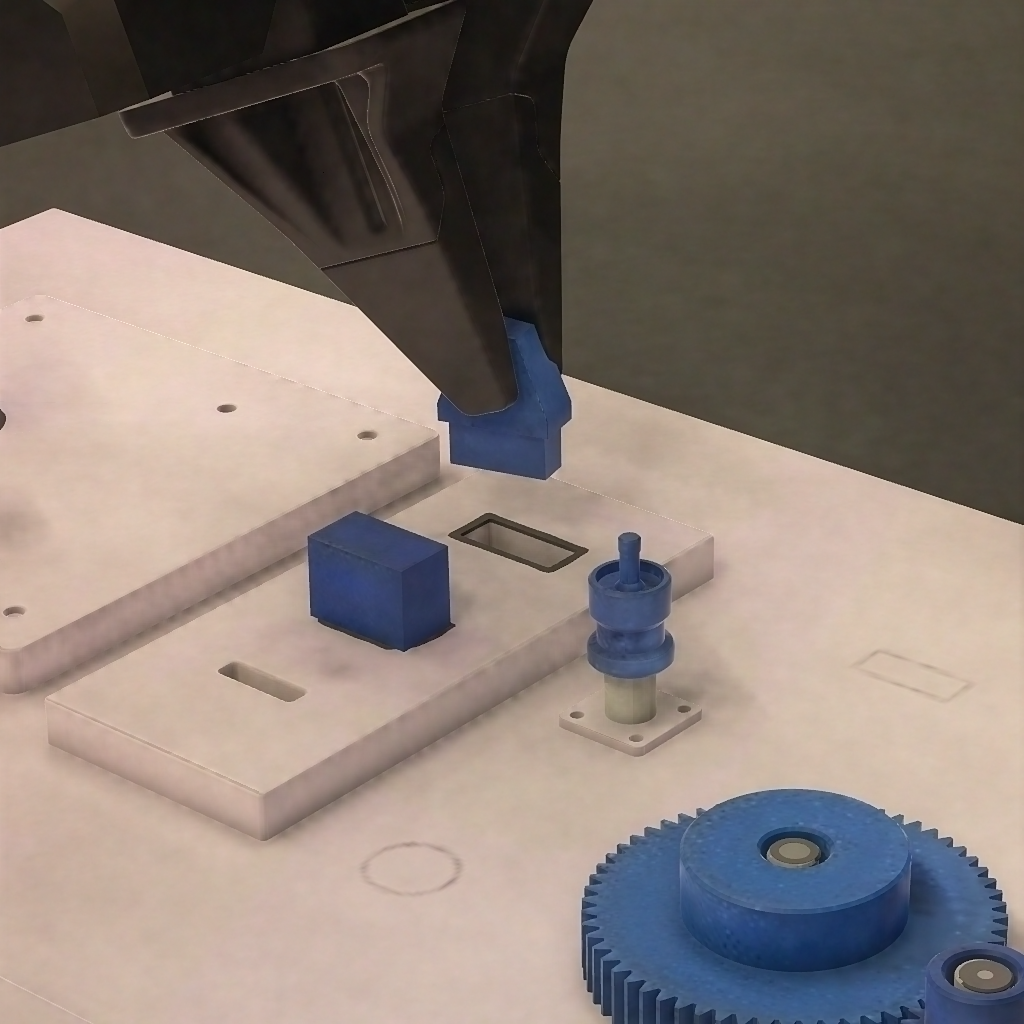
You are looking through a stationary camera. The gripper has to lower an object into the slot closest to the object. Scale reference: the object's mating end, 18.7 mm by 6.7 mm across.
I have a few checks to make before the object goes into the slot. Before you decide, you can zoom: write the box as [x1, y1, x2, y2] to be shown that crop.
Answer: [360, 380, 610, 630]
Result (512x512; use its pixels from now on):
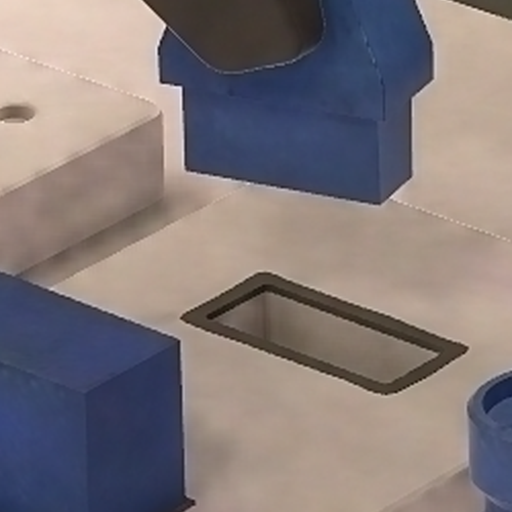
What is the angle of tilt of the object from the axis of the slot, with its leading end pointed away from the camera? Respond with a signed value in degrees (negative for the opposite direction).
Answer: -1
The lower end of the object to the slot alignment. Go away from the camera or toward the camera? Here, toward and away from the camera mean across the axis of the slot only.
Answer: toward
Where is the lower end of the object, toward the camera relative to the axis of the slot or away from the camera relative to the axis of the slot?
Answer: away
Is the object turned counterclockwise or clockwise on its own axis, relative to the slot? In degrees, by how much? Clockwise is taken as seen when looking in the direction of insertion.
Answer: counterclockwise, 15°
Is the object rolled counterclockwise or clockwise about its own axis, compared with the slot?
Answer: counterclockwise
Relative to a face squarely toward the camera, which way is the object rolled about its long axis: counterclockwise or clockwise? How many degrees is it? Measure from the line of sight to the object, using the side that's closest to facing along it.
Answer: clockwise, 26°
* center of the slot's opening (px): x=325, y=333
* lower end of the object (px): x=298, y=173
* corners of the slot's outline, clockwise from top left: x=201, y=317, x=266, y=282, x=450, y=349, x=386, y=385
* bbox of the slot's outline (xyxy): [201, 282, 450, 385]
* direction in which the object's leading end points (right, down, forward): [0.02, 0.90, 0.43]
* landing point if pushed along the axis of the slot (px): x=301, y=323
